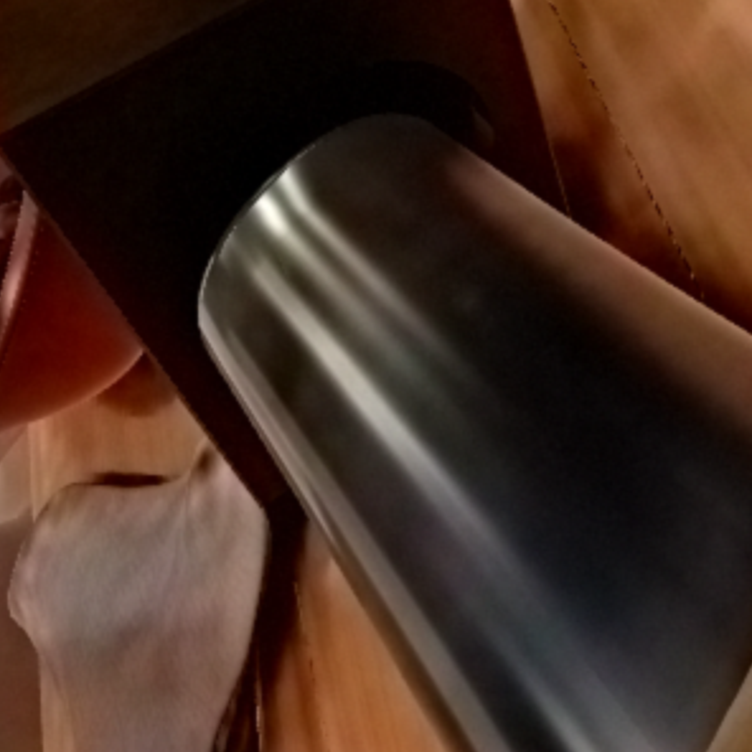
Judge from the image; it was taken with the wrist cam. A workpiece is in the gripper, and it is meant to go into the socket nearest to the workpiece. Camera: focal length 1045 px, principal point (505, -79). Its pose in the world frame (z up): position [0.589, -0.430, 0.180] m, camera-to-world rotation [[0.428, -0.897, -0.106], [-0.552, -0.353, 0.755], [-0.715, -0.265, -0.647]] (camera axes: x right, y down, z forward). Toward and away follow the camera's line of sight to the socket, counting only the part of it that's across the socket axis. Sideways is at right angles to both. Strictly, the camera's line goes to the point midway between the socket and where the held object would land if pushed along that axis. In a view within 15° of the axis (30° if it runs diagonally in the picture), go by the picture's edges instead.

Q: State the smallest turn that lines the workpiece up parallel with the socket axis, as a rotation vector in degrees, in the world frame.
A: [-15, 1, 1]
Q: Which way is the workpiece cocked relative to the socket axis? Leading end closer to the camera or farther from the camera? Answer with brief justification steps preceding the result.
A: If it were straight, the workpiece would be seen about 47° from end-on
It's seen about 60° from end-on
Its rear end leans 60 - 47 = 13° farther from the camera, so its leading end points closer to the camera
=> Closer
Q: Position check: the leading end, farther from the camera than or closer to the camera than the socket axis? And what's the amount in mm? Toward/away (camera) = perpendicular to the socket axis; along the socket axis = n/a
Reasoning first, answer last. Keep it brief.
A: Leading end at (323, 230), socket at (361, 196)
Gap along the axis ≈ 7.1 mm
Pushed straight in, it lands at (306, 203)
Its miss has a component of 26.6 px closer to the camera
Scale that way ≈ 4.12 px/mm
Offset = 26.6 / 4.12 = 6.5 mm
=> Closer, 6.5 mm
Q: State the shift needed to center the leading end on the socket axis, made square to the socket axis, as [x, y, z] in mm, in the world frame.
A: [2.6, -0.1, -10.1]
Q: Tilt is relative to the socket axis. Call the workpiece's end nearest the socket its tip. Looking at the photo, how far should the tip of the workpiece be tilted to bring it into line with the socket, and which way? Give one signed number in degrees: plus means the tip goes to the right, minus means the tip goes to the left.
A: 9°
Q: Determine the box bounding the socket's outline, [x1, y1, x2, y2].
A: [209, 62, 494, 323]
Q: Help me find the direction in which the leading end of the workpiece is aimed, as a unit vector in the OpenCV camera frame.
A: [-0.69, -0.47, 0.55]
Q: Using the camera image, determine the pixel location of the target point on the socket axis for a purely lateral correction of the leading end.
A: (379, 221)
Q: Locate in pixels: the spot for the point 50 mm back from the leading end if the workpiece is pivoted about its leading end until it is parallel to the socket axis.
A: (481, 477)
